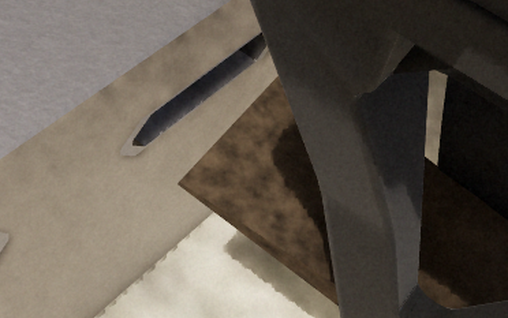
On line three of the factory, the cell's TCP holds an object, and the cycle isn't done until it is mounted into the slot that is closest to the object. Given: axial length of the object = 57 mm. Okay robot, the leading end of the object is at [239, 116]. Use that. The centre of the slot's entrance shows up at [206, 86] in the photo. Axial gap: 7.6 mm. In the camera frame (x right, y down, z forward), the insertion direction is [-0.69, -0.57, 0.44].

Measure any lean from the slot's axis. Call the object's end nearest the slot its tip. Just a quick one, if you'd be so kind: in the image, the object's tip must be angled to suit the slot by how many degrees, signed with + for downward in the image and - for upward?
+2°
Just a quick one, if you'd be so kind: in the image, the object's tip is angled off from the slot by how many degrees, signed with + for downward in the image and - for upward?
-2°
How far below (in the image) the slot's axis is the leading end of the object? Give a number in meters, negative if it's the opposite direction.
+0.0007
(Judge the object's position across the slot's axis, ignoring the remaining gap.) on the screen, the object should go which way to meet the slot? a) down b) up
b
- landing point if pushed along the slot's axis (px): [204, 90]
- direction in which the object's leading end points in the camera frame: [-0.74, -0.62, 0.26]
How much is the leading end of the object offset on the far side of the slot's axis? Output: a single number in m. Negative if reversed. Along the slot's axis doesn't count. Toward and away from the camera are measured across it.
+0.0003
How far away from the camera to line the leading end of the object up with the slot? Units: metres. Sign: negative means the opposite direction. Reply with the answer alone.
-0.0003
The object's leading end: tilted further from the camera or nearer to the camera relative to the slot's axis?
nearer
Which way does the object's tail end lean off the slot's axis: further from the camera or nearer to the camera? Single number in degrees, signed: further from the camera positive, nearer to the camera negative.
+11
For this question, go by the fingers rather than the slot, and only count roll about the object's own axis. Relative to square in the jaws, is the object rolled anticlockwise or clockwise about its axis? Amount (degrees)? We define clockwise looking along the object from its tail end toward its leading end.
5 degrees anticlockwise
